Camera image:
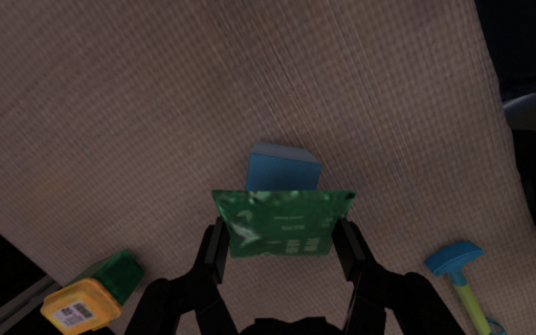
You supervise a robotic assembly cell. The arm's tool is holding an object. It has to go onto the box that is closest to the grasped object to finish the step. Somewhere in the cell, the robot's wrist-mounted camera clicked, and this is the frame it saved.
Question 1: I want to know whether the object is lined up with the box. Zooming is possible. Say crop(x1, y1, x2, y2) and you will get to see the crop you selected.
crop(190, 95, 430, 335)
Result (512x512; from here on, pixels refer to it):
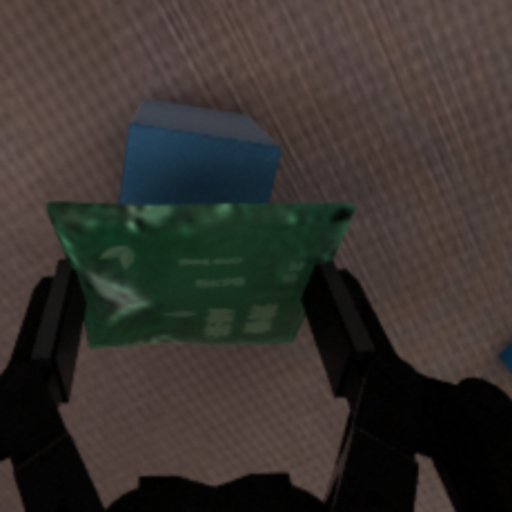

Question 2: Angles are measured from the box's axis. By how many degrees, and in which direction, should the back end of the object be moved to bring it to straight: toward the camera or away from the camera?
28°, toward the camera

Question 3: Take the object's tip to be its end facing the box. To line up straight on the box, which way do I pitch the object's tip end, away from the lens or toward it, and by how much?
Away from the lens, 28°

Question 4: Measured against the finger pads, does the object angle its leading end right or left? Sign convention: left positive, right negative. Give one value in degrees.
0

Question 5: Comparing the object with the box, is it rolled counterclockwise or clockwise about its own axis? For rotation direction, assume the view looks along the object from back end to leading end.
Counterclockwise

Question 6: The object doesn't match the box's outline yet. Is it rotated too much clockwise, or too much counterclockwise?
It's rotated too much counterclockwise.

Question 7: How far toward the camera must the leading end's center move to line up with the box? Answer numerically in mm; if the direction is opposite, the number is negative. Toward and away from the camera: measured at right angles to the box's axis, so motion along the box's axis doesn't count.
4.0

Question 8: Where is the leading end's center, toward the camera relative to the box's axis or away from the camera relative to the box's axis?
Away

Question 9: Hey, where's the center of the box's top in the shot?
(190, 219)

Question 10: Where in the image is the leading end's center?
(196, 282)

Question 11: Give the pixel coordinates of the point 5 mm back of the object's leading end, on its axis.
(197, 296)

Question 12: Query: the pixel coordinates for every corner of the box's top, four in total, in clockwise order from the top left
(128, 123), (282, 147), (245, 303), (107, 284)

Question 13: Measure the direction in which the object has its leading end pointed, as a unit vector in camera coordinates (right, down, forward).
[-0.02, -0.69, 0.72]

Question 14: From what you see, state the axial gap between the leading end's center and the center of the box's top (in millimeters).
45.3

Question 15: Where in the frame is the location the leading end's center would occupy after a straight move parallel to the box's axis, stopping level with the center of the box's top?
(190, 227)

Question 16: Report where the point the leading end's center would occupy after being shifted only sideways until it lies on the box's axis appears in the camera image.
(196, 273)
